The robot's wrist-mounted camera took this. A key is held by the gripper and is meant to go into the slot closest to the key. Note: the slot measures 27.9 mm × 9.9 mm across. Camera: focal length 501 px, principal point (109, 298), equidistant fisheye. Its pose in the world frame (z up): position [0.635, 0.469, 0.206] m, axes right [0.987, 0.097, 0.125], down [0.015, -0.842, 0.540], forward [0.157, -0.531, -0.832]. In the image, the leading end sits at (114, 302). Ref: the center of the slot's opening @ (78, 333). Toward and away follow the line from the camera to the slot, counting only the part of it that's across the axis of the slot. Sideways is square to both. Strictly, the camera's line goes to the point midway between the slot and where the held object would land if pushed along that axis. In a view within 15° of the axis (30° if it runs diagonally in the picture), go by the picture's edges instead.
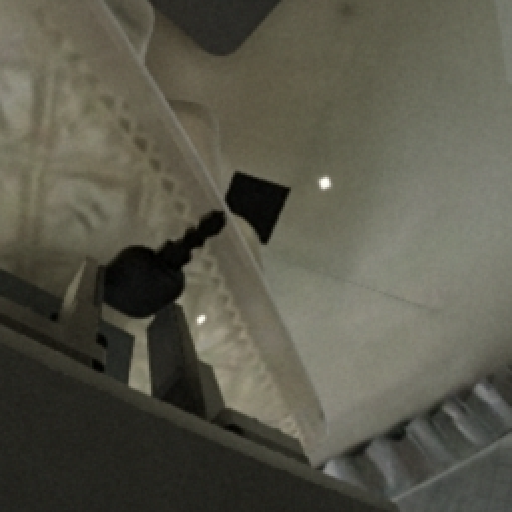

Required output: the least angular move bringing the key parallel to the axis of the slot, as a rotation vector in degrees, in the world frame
[-2, 5, -6]

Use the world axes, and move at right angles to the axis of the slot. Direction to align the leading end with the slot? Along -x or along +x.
-x

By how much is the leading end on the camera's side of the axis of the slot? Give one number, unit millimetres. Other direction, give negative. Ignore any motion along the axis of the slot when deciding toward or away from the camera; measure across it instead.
-7.7

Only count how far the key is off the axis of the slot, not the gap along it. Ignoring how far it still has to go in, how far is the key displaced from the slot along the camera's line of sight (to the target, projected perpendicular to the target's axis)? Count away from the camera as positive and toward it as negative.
+7.7 mm

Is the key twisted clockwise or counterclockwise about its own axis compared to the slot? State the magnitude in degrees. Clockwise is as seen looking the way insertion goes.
clockwise, 7 degrees

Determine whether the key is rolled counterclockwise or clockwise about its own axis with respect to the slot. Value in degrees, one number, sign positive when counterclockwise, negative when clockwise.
-7

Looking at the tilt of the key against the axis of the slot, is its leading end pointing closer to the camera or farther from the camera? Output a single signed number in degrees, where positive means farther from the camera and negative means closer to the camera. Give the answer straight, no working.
7

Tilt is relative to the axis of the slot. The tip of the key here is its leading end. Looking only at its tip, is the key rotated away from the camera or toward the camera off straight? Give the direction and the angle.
Away from the camera, 7°

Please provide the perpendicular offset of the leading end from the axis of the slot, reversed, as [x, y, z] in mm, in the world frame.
[-4.2, -1.8, 6.7]

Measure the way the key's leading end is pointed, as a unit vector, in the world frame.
[-0.31, -0.79, -0.53]
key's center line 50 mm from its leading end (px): (189, 243)
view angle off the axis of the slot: 38 degrees
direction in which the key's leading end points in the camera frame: [-0.45, 0.37, 0.81]
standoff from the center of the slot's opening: 19.8 mm
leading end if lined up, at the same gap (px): (105, 316)
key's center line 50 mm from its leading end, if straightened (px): (204, 243)
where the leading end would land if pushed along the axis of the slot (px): (87, 320)
